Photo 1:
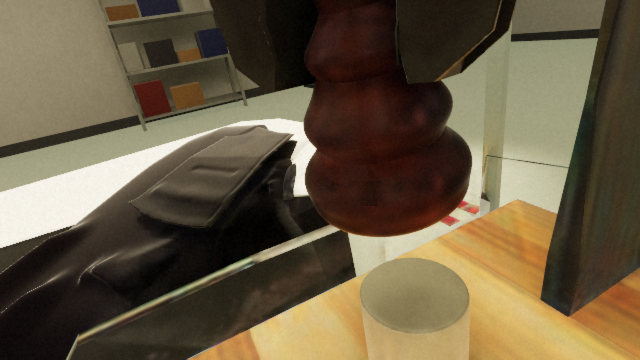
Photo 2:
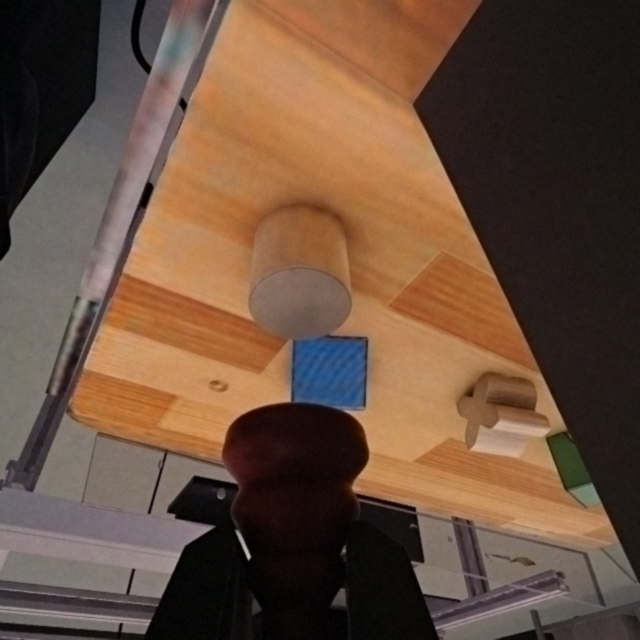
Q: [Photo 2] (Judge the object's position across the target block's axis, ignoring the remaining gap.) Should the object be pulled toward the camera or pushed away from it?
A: pulled

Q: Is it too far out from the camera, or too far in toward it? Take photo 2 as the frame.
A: Too far out from the camera, 7.0 mm.

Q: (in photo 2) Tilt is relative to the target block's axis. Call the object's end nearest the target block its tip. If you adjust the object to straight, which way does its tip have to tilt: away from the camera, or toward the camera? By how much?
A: Away from the camera, 9 degrees

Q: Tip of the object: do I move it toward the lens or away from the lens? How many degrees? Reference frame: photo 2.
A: Away from the lens, 9°

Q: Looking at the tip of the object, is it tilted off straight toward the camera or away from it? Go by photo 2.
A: Toward

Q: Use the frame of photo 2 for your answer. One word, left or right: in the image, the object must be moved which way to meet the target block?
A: right

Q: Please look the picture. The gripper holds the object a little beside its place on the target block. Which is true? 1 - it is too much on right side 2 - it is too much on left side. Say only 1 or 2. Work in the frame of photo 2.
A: 2

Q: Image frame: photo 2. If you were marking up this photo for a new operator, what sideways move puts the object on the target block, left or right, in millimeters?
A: Right, 0.9 mm
